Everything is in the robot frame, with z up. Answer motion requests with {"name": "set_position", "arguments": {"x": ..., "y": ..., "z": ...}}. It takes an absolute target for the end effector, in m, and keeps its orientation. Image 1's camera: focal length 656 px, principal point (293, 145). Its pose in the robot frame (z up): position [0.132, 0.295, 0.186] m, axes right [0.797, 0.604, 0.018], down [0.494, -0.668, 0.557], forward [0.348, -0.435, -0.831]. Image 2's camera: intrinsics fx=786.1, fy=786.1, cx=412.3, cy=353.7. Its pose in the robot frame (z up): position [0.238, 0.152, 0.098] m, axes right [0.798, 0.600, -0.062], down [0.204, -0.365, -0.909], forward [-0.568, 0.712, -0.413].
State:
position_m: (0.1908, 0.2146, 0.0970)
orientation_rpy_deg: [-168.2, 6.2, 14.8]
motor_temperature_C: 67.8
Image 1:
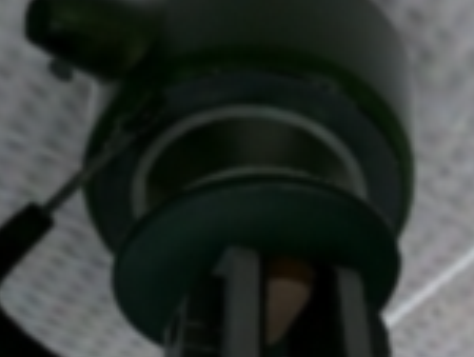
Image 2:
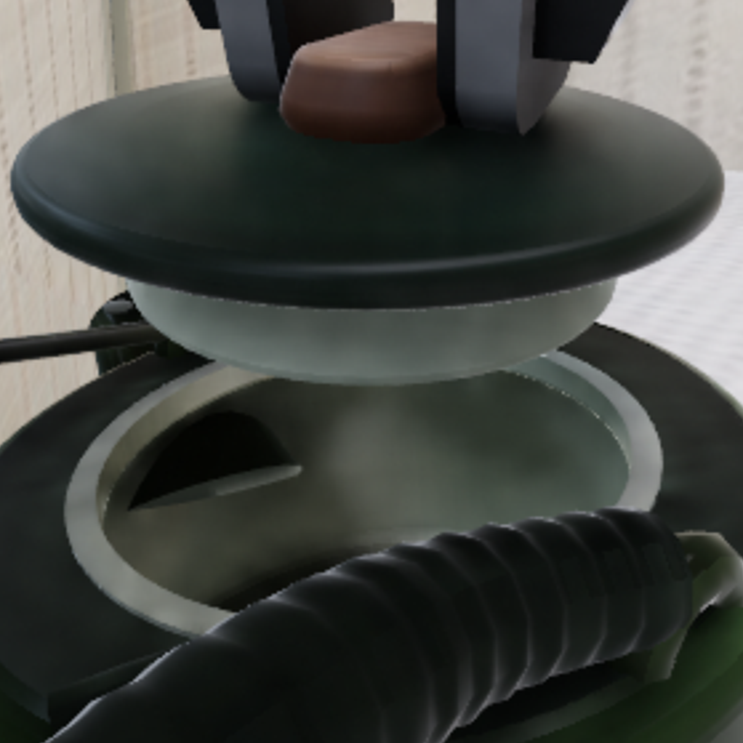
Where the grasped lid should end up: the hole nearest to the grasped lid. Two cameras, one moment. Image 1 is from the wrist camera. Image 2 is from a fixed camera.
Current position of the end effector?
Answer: (0.1908, 0.2146, 0.0970)

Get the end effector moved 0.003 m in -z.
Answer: {"name": "set_position", "arguments": {"x": 0.1908, "y": 0.2146, "z": 0.0940}}

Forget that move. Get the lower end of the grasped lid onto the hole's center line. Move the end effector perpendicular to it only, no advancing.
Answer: {"name": "set_position", "arguments": {"x": 0.1915, "y": 0.2100, "z": 0.0970}}
